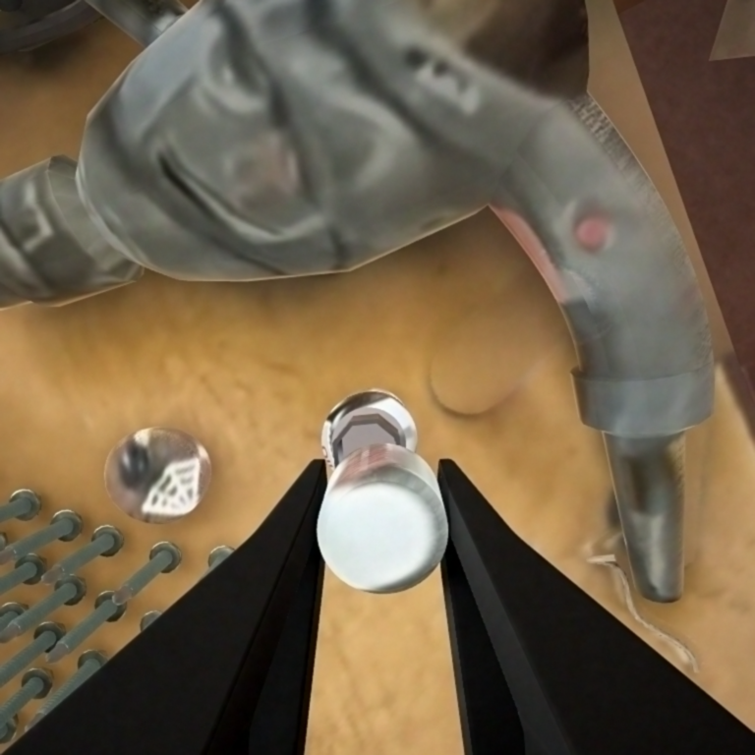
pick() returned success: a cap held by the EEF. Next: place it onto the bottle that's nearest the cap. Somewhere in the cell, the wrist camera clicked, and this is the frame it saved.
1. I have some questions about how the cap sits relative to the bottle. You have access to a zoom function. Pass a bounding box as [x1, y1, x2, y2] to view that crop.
[290, 370, 510, 590]
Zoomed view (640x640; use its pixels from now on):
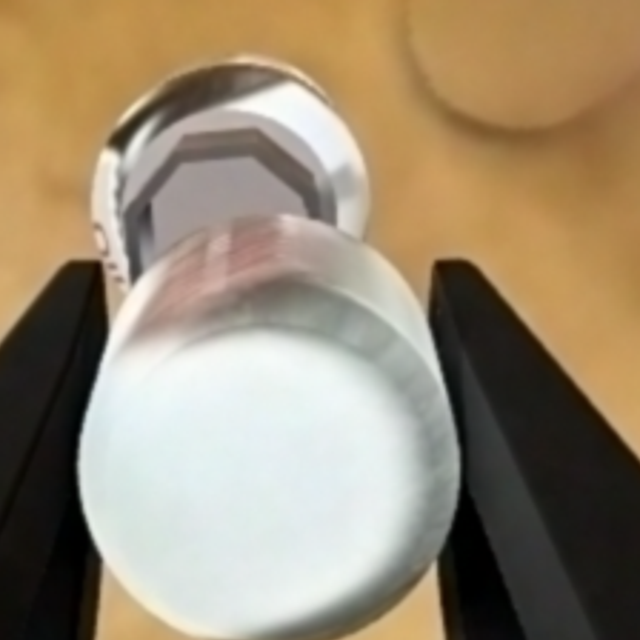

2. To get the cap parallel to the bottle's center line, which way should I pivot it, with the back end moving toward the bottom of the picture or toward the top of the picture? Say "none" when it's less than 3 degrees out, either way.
Up

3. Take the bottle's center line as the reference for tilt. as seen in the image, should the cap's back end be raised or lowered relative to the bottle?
it should be raised.

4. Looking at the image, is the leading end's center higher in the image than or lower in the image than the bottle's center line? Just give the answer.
Lower

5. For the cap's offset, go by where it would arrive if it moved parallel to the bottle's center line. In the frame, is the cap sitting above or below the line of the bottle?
Below

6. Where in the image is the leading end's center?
[270, 375]

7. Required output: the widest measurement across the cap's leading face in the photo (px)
331 px

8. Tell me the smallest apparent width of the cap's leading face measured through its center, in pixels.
319 px

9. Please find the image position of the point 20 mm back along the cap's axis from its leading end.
[268, 480]

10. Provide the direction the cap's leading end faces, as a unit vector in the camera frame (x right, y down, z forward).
[0.02, -0.09, 1.00]

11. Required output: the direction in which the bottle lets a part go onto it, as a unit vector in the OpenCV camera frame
[0.01, -0.02, 1.00]

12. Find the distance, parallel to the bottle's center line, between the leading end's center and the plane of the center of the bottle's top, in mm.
Can't tell exactly when looking along the axis: about 24 to 40 mm. A look from the side would help.

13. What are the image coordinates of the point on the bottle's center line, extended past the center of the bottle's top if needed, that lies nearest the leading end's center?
[214, 309]

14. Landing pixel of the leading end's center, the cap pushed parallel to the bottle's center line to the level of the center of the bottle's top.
[269, 296]

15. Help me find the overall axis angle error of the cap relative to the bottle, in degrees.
4 degrees
